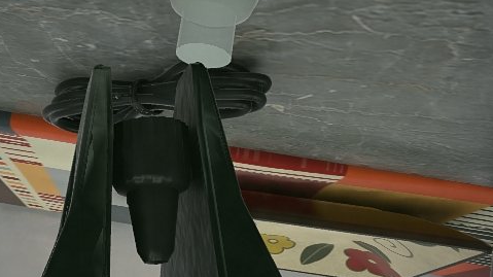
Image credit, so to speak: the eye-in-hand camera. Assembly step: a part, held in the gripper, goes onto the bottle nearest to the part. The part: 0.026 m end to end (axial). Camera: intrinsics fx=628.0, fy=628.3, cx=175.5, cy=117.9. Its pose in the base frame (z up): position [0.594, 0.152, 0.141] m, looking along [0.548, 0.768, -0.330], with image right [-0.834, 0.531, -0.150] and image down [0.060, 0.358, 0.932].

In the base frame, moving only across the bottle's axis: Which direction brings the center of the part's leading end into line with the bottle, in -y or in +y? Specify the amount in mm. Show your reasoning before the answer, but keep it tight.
Move right ≈ 8.4 mm, along [-0.81, 0.58, 0.00]
Move away from the camera ≈ 2.9 mm, along [0.58, 0.81, 0.00]
y: 8.4 × 0.58 + 2.9 × 0.81 = 7.2 mm
Answer: +y, 7.2 mm
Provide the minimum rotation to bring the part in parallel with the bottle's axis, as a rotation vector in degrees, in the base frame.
[5, 11, 0]
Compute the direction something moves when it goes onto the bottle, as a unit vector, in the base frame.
[0.00, 0.00, -1.00]
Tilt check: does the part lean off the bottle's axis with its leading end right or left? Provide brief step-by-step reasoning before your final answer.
Leading end at (149, 129)
20 mm back along its center line: (154, 232)
If it were straight, that would be at (131, 231)
The difference has a component of 22.7 px right
At about 5.42 px/mm, that's 22.7 / 5.42 = 4.2 mm
Its tail end leans asin(4.2 / 20) = 12° that way, so its leading end points left
Answer: left
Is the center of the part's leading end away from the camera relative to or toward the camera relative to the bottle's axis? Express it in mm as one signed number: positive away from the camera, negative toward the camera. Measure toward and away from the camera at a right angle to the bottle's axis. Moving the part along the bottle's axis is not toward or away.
-2.9
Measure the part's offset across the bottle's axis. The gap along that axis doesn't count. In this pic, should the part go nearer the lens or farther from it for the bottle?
Farther
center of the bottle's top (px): (203, 56)
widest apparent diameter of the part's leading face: 78 px
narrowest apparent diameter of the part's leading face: 27 px
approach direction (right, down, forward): [0.15, -0.93, 0.33]
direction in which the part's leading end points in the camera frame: [-0.06, -0.93, 0.36]
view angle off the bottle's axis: 65 degrees
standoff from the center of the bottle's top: 18.9 mm
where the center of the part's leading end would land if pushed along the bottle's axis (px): (164, 43)
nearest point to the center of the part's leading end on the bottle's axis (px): (190, 141)
